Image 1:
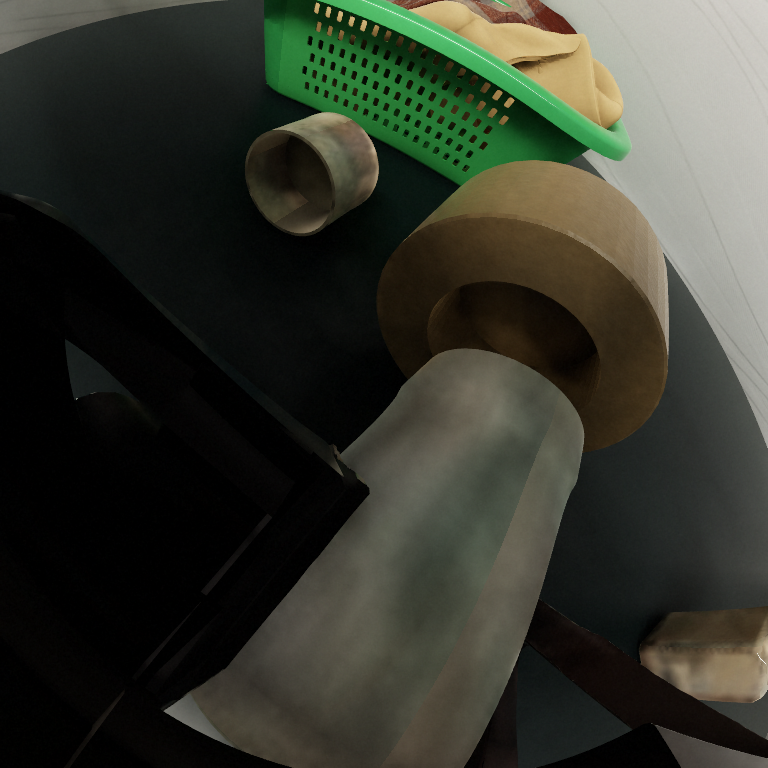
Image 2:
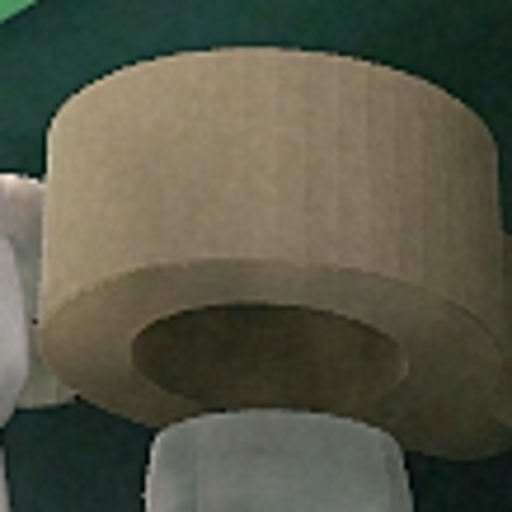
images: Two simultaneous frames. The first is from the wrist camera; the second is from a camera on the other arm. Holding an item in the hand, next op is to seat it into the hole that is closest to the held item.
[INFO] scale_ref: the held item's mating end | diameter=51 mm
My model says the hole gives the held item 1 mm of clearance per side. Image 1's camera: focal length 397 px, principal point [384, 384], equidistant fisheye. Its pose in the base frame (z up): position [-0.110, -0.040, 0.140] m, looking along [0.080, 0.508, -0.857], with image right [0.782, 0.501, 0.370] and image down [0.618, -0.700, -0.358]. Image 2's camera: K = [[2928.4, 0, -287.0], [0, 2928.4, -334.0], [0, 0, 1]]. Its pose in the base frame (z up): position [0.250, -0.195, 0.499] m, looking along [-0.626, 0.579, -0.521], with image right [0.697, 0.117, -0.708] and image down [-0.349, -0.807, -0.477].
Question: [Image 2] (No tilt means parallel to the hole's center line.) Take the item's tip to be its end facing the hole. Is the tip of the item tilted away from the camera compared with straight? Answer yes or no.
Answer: no
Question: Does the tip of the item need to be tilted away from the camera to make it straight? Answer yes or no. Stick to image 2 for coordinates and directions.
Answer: yes
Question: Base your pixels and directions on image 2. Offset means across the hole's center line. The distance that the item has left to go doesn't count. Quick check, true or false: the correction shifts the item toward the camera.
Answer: False
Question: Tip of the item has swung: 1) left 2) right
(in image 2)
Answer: 1
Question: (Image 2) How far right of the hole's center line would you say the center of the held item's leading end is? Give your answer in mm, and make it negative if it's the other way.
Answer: 1.6
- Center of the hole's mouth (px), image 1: [509, 360]
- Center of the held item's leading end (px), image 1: [499, 415]
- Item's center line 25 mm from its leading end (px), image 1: [453, 497]
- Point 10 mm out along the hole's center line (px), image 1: [498, 385]
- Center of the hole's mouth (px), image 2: [267, 360]
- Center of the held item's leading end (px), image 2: [275, 448]
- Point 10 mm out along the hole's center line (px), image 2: [267, 409]
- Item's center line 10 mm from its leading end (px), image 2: [277, 501]
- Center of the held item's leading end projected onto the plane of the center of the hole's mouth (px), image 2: [276, 353]
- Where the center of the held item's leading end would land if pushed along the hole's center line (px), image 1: [521, 365]
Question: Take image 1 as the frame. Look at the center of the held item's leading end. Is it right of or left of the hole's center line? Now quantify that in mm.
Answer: 3.6 mm right
